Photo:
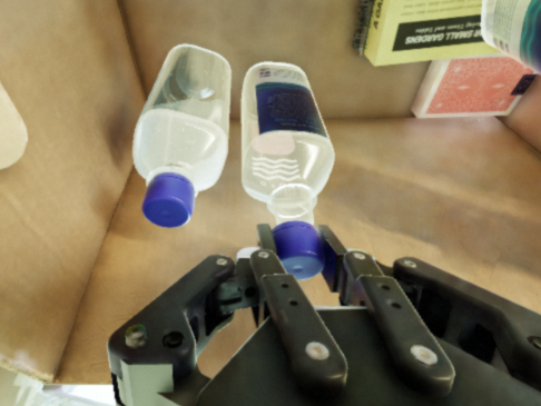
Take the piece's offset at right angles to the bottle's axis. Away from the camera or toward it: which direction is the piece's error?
Toward the camera.

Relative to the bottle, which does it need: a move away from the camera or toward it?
away

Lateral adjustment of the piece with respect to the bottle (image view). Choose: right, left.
Right

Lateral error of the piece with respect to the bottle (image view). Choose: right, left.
Left
